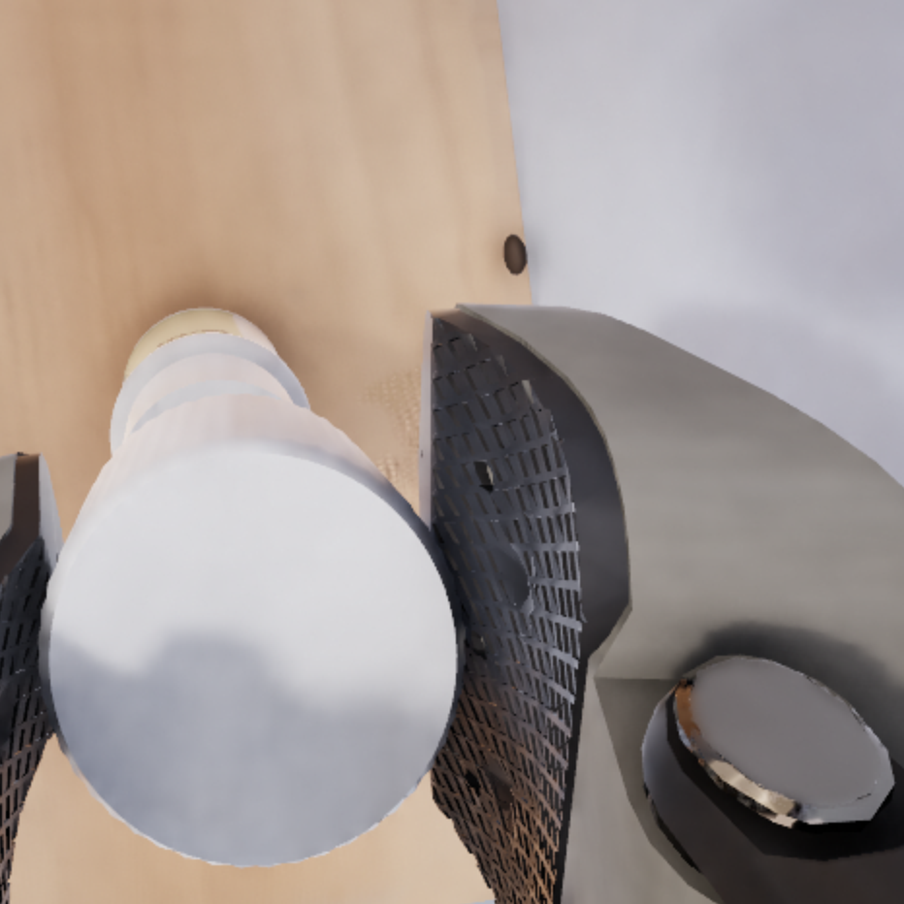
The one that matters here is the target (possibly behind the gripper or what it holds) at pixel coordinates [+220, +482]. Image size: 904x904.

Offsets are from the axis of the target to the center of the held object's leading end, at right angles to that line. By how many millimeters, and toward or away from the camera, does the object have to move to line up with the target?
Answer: 3 mm away from the camera.

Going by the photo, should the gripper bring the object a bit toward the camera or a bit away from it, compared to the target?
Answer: A bit away from the camera, 3 mm.

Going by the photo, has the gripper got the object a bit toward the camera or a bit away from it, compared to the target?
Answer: A bit toward the camera, 3 mm.

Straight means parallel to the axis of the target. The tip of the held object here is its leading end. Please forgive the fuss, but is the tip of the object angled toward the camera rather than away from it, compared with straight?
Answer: No

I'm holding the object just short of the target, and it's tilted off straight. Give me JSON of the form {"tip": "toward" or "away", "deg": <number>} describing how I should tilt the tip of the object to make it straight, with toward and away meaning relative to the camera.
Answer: {"tip": "toward", "deg": 4}

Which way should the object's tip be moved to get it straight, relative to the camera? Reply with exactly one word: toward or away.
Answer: toward

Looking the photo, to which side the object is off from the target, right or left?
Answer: Right

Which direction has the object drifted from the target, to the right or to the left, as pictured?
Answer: It has drifted to the right.

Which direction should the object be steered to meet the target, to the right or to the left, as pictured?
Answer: It should be steered to the left.
